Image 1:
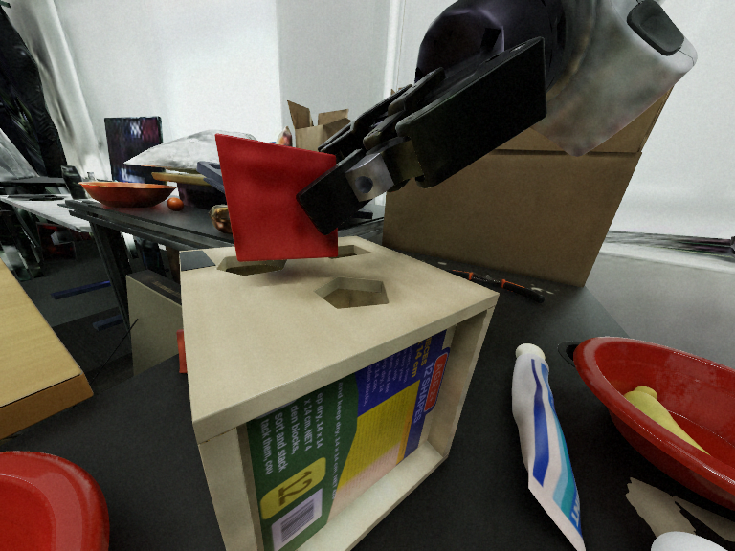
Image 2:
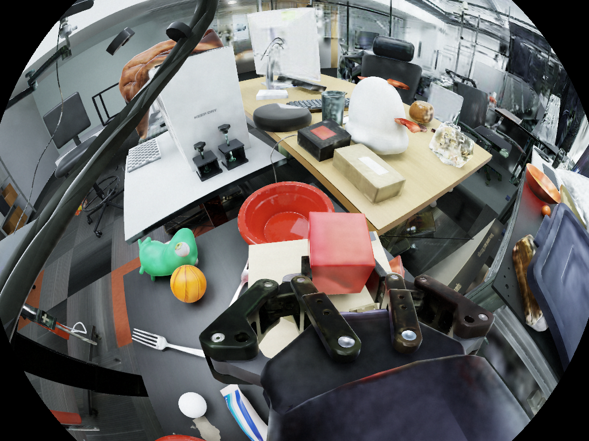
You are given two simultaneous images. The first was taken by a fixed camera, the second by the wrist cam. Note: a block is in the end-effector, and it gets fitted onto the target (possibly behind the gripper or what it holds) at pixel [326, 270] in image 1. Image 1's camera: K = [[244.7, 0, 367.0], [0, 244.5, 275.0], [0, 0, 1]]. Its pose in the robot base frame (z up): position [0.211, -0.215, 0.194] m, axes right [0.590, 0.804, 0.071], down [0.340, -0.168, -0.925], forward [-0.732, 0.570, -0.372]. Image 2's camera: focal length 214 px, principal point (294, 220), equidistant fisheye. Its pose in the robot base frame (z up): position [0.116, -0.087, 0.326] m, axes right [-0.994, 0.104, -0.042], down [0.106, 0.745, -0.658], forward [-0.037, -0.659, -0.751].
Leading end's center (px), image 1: (283, 246)
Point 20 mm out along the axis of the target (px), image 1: (326, 237)
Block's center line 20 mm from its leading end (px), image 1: (283, 209)
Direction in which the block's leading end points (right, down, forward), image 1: [-0.12, 0.93, 0.36]
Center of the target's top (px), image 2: (326, 299)
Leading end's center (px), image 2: (333, 269)
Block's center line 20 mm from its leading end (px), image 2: (335, 259)
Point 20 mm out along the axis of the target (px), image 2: (328, 291)
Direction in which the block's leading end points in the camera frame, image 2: [0.05, 0.62, 0.78]
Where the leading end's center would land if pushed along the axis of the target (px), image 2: (331, 276)
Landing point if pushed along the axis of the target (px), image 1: (284, 271)
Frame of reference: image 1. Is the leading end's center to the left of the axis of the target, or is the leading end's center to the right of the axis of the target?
Left
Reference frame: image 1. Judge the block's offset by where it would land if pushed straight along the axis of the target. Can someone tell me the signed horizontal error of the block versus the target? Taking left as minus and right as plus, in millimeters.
-23.6 mm
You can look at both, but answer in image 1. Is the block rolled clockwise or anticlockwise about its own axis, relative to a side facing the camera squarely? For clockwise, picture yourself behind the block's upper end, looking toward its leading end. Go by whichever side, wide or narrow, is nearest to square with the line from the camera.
Anticlockwise
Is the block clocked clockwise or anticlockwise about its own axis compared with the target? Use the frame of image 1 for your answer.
Clockwise
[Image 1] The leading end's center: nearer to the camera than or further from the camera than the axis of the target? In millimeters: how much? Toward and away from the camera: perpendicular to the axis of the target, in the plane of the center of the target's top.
Nearer, 0.7 mm
